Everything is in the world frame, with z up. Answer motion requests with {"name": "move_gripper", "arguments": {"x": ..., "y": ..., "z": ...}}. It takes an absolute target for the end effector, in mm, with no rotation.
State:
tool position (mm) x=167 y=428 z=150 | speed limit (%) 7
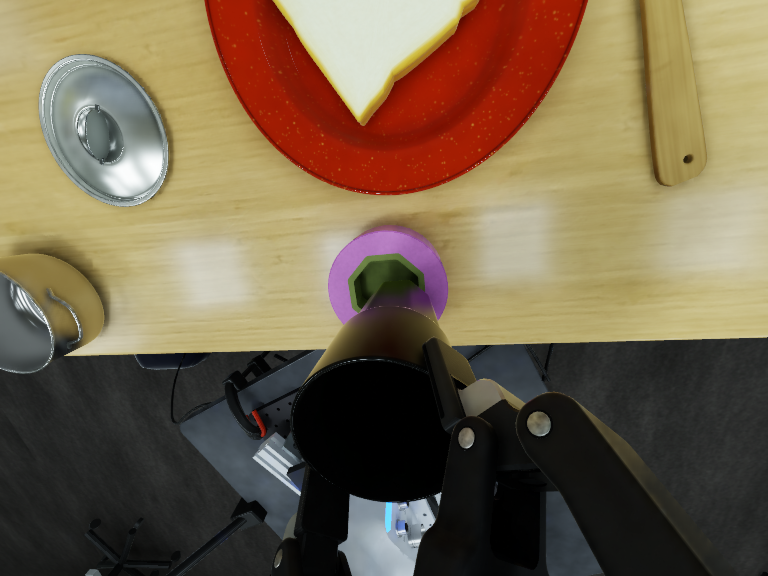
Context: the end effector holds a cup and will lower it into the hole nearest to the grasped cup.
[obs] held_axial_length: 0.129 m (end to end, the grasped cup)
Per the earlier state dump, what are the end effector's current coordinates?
x=167 y=428 z=150
